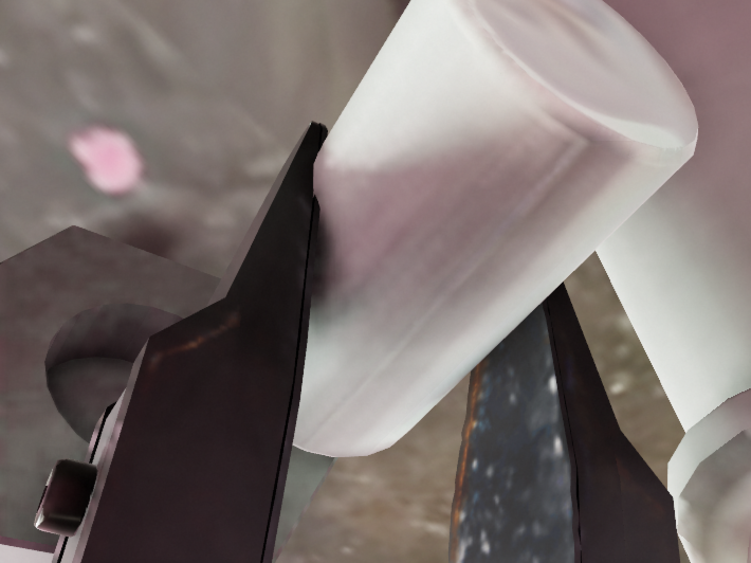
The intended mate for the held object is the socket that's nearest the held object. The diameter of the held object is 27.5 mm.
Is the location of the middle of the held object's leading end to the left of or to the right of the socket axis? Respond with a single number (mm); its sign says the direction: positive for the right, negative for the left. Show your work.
Leading end at (320,361), socket at (155,382)
Gap along the axis ≈ 18.3 mm
Pushed straight in, it lands at (253,446)
Its miss has a component of 116.5 px to the right
Scale that way ≈ 7.43 px/mm
Offset = 116.5 / 7.43 = 15.7 mm
Answer: 15.7
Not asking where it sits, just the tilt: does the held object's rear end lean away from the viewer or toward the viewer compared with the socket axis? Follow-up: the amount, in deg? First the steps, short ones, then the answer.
If it were straight, the held object would be seen about 53° from end-on
It's seen about 43° from end-on
Its rear end leans 53 - 43 = 10° toward the viewer, so its leading end points away from the viewer
Answer: Toward, 10 deg
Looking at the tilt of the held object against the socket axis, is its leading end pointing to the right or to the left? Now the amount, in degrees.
Right, 1 deg
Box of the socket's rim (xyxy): [44, 303, 251, 474]
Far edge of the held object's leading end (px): (358,297)
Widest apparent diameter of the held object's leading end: 222 px
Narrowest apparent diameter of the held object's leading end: 166 px
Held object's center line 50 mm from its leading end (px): (566,53)
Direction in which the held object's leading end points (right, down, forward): [-0.50, 0.61, 0.61]
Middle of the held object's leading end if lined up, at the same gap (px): (215,290)
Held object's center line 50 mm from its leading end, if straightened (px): (579,32)
